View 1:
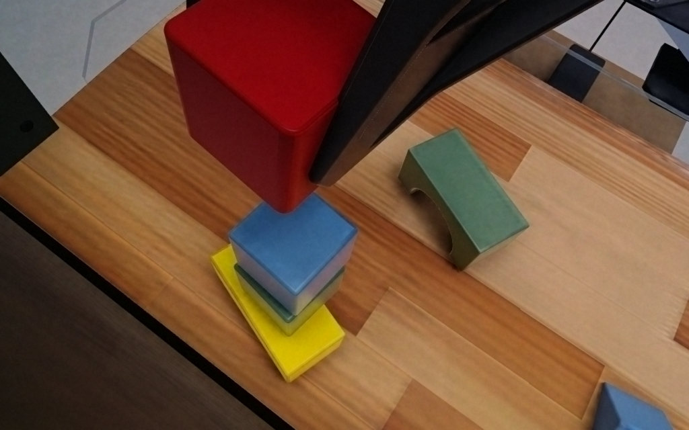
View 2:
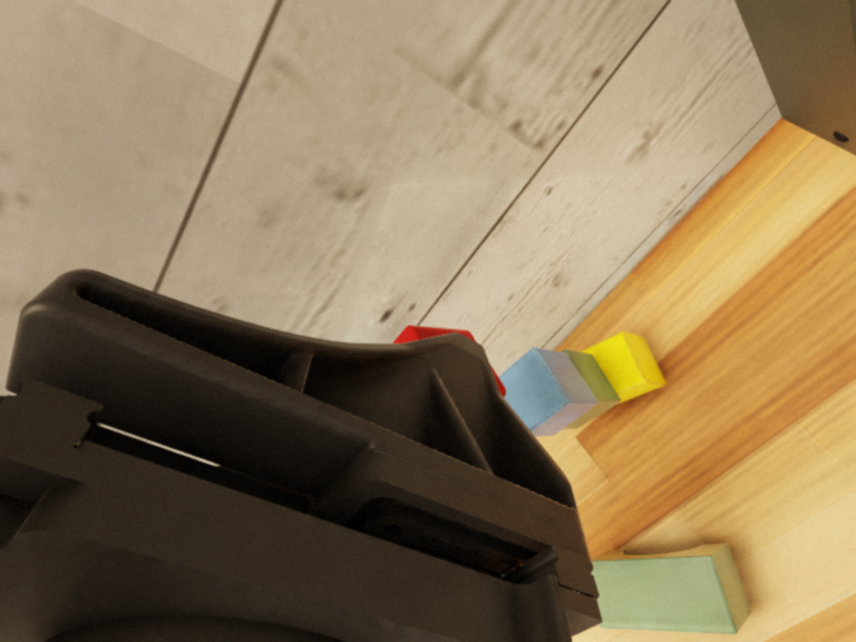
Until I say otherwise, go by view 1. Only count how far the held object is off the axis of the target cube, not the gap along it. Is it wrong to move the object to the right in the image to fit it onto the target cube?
No

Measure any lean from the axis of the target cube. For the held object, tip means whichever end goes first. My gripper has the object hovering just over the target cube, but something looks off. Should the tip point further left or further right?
Further right.

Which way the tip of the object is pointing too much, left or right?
It points too much to the left.

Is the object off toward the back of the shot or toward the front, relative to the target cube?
Toward the back

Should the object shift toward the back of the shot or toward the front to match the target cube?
Toward the front
